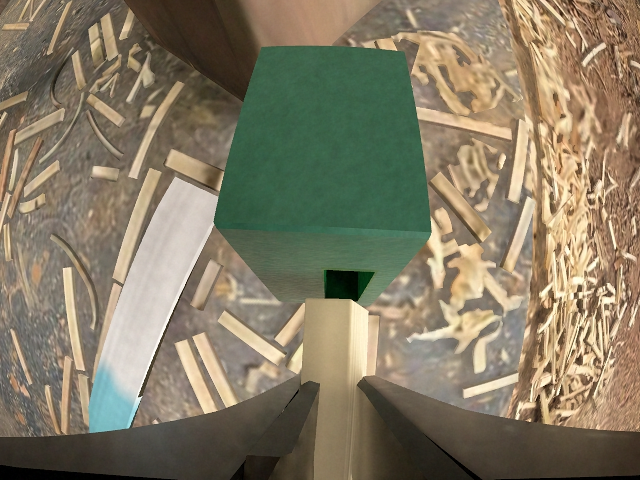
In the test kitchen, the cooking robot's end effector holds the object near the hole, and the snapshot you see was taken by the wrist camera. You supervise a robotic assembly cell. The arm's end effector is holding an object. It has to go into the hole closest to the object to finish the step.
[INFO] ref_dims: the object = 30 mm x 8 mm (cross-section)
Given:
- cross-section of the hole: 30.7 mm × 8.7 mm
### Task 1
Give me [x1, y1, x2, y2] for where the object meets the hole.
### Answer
[170, 130, 520, 480]
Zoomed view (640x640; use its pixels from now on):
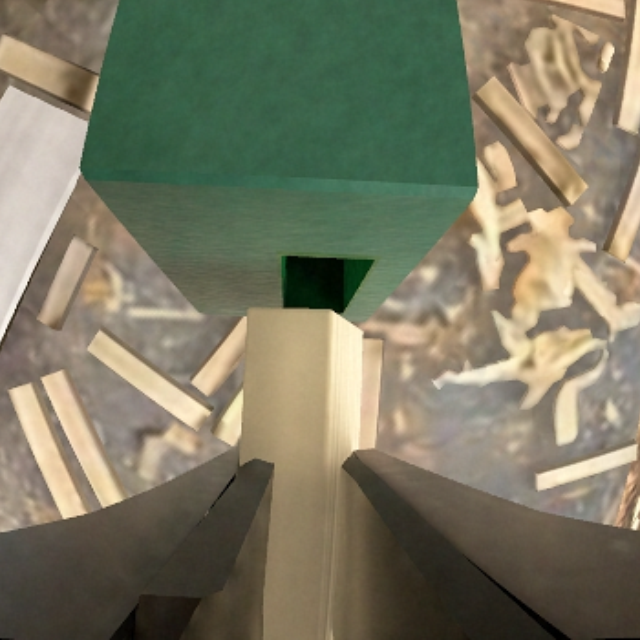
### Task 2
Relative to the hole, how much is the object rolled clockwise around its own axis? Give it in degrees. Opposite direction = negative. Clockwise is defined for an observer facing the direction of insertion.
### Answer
-13
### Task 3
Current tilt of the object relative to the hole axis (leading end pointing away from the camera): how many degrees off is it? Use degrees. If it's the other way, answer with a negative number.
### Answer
-4
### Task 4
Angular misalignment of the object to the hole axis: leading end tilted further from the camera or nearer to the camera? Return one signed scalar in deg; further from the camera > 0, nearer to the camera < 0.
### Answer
-4
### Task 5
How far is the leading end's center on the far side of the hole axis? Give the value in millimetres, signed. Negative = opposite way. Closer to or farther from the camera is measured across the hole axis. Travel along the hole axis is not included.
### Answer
-0.2
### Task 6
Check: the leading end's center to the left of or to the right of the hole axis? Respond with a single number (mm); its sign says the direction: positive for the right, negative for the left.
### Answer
-0.1
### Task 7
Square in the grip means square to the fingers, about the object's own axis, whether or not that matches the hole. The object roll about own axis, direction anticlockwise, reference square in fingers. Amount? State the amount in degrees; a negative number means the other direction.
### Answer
13
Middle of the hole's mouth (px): (318, 291)
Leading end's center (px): (317, 321)
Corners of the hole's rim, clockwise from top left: (281, 255), (375, 259), (342, 313), (282, 311)
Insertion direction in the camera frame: [0.06, -0.93, 0.35]
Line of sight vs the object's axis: 86 degrees
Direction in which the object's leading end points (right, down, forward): [0.05, -0.96, 0.28]
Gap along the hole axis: 3.6 mm
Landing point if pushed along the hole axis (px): (318, 290)
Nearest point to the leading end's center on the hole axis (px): (317, 321)
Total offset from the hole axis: 0.2 mm
